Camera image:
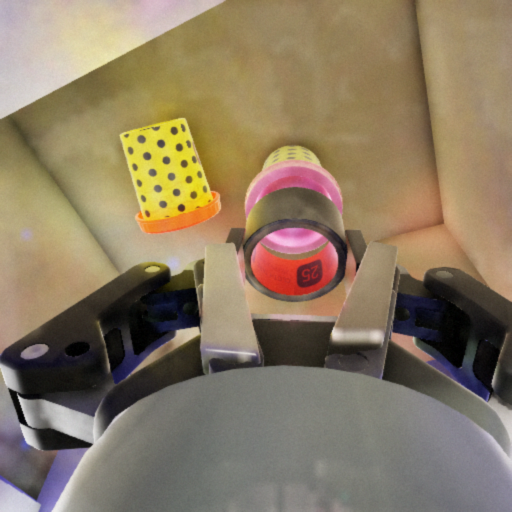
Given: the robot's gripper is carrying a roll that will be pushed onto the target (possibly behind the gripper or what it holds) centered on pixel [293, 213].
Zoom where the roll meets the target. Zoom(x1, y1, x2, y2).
zoom(190, 120, 390, 320)
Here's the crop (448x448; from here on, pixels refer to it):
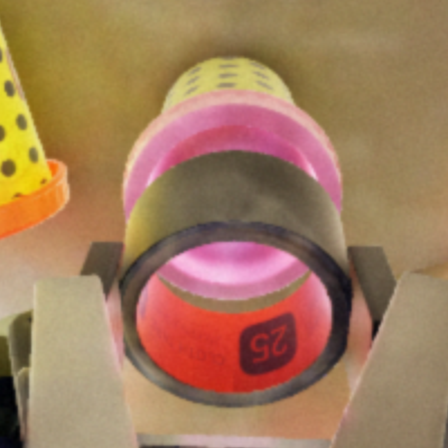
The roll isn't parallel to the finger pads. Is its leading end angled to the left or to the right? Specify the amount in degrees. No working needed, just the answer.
0°
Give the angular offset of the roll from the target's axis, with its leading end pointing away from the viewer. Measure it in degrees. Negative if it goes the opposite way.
-5
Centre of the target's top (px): [231, 210]
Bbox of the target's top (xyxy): [124, 107, 342, 301]
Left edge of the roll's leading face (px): [125, 248]
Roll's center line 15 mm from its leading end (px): [232, 287]
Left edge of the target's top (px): [124, 215]
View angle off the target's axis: 27°
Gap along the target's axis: 17.7 mm
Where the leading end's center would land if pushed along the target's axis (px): [231, 207]
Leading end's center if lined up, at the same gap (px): [233, 248]
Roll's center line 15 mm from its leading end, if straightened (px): [234, 281]
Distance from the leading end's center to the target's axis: 0.8 mm
